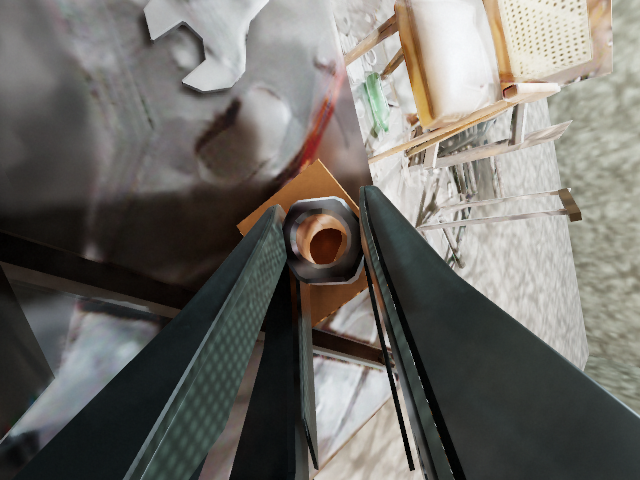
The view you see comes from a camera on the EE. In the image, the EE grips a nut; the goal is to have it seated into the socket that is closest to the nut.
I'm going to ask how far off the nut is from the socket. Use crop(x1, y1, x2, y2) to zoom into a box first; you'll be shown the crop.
crop(210, 130, 460, 380)
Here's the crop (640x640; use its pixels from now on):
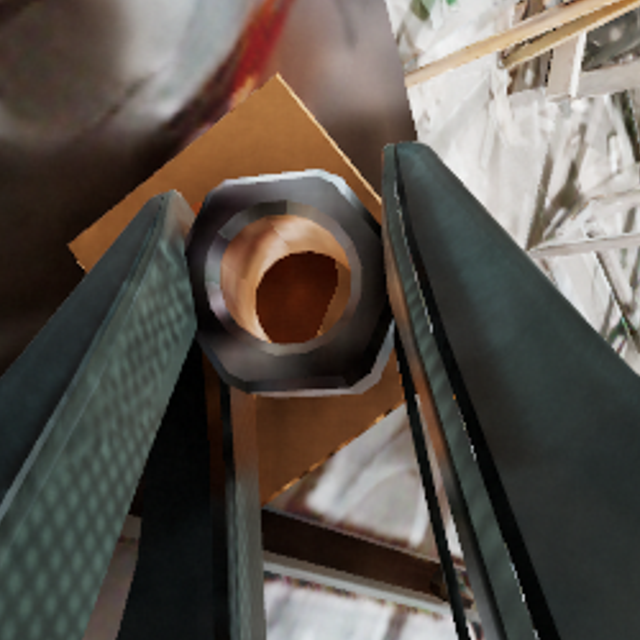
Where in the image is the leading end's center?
(309, 305)
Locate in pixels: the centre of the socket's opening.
(243, 281)
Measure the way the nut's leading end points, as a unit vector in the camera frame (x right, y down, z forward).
[0.21, 0.22, 0.95]
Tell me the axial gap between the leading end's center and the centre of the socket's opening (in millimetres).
7.3 mm
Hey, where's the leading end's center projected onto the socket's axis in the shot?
(228, 275)
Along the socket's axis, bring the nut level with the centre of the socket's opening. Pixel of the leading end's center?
(318, 308)
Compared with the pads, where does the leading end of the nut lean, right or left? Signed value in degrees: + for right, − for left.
0
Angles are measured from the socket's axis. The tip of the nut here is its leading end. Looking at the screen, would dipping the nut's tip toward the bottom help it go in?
No
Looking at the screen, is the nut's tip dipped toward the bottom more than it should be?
Yes
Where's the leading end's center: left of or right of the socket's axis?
Right
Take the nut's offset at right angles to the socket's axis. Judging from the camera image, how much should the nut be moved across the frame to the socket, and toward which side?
9.9 mm toward the left
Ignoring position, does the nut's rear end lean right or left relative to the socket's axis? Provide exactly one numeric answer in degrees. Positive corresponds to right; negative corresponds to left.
-1
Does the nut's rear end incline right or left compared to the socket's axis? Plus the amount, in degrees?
Left, 1°
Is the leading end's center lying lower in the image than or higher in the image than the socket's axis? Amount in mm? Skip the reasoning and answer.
Lower, 3.7 mm
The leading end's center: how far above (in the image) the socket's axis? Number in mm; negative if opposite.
-3.7
